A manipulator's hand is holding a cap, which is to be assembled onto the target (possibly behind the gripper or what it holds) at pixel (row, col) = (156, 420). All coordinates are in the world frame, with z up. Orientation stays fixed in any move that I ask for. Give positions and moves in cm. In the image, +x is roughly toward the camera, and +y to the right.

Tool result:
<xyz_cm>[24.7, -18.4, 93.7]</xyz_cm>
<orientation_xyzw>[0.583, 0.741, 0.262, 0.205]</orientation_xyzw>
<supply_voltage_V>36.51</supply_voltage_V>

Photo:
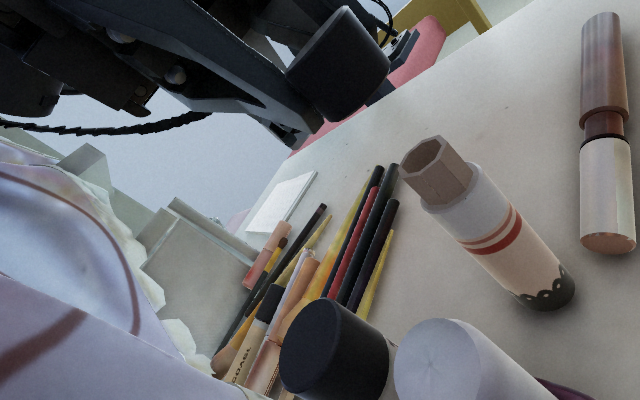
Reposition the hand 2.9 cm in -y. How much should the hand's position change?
[0.0, -2.9, 0.0]
